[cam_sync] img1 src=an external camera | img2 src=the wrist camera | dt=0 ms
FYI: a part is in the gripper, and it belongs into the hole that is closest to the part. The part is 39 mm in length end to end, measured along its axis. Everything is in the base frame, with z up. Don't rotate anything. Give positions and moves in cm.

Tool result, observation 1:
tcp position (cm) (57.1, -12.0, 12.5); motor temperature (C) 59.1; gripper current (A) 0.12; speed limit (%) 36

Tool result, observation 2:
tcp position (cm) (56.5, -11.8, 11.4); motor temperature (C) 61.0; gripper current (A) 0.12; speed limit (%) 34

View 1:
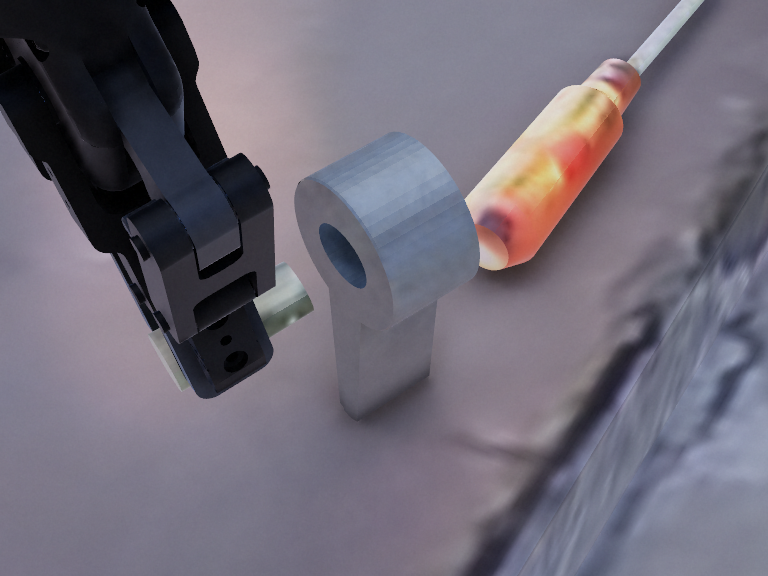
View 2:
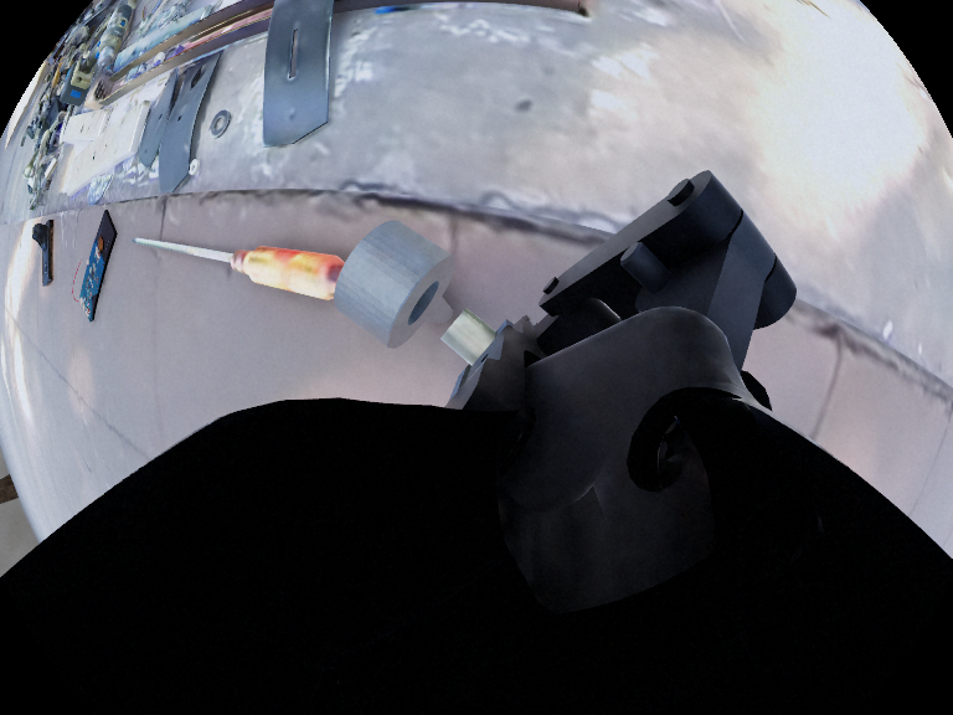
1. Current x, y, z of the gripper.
(56.5, -11.8, 11.4)
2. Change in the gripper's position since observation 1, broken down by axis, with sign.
(-0.6, 0.2, -1.1)
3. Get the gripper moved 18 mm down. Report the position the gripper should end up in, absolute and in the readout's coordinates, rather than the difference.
(56.5, -11.8, 9.6)
